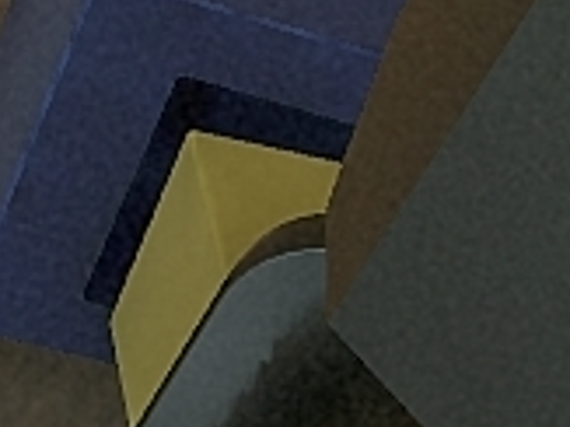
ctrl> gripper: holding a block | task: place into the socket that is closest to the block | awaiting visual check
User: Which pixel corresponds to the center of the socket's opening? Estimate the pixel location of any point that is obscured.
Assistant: [254, 223]
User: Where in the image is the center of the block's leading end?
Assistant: [260, 249]
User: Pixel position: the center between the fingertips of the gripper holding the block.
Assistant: [325, 333]
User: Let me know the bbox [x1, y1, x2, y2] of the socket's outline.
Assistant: [80, 73, 430, 360]
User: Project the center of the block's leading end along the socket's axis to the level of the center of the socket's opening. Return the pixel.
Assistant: [253, 224]
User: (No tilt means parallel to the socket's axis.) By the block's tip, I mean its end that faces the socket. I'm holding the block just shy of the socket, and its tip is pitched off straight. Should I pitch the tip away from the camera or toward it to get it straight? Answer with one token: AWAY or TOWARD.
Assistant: AWAY
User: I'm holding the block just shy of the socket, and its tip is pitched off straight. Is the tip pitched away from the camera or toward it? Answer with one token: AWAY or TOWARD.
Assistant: TOWARD
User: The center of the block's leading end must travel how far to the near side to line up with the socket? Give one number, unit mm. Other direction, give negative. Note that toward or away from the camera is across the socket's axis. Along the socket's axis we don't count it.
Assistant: 0.1
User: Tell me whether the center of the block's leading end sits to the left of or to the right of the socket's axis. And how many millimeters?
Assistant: left, 0.1 mm
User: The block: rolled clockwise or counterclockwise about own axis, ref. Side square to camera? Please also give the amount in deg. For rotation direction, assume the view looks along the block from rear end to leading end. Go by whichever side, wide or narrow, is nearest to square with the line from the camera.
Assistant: clockwise, 34°
